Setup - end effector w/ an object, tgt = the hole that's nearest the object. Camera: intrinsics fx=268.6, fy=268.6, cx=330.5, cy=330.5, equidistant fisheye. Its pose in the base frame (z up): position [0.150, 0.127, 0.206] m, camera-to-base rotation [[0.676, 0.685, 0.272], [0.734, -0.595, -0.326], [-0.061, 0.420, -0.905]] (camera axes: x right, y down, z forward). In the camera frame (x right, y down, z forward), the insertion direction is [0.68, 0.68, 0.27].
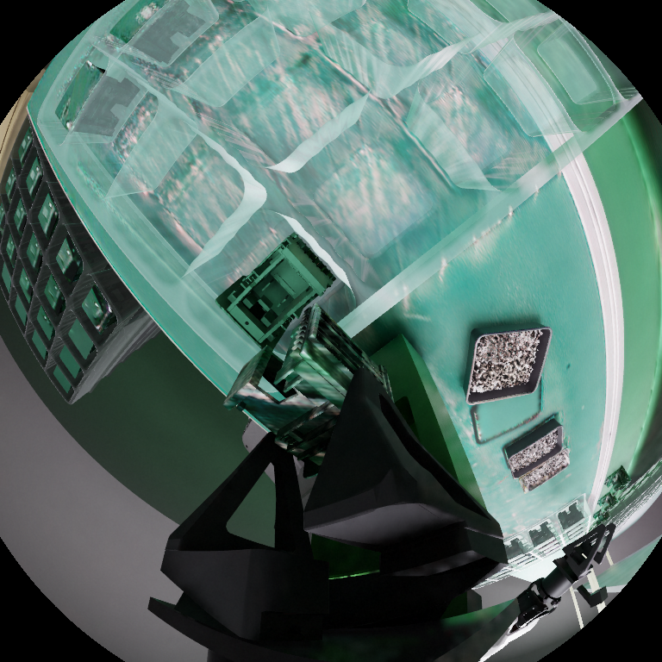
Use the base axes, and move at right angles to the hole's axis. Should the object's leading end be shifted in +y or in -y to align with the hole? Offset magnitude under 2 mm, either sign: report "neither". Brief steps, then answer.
Move down in the image ≈ 5.1 mm, along [0.00, -0.83, 0.56]
Move away from the camera ≈ -0.6 mm, along [0.00, -0.56, -0.83]
y: 5.1 × -0.83 + -0.6 × -0.56 = -3.9 mm
Answer: -y

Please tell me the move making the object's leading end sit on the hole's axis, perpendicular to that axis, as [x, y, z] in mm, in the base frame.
[0.0, -3.9, 3.3]

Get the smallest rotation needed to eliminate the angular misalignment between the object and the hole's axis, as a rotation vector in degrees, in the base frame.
[0, -2, 1]

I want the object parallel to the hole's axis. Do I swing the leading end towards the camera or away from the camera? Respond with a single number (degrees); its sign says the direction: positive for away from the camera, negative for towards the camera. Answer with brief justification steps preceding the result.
Leading end at (347, 423)
50 mm back along its center line: (277, 365)
If it were straight, that would be at (277, 363)
The difference has a component of 0.8 px towards the camera
At about 0.47 px/mm, that's 0.8 / 0.47 = 1.7 mm
Its tail end leans asin(1.7 / 50) = 2° that way, so its leading end points away from the camera
Answer: -2

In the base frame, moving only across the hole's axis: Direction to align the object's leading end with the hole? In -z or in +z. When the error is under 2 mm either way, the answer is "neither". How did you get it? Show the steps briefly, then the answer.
Move down in the image ≈ 5.1 mm, along [0.00, -0.83, 0.56]
Move away from the camera ≈ -0.6 mm, along [0.00, -0.56, -0.83]
z: 5.1 × 0.56 + -0.6 × -0.83 = 3.4 mm
Answer: +z

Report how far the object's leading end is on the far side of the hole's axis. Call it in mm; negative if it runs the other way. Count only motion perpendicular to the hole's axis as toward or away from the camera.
0.6

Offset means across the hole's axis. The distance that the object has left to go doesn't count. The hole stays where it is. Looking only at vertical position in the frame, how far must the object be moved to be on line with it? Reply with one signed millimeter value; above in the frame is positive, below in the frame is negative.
-5.1 mm

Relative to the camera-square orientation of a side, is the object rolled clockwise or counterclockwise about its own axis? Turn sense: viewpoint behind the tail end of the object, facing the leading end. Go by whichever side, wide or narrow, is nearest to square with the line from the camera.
clockwise
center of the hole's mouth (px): (370, 453)
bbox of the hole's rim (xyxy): [327, 394, 427, 513]
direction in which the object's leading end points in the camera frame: [0.67, 0.68, 0.31]
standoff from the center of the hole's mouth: 25.0 mm
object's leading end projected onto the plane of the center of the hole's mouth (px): (375, 446)
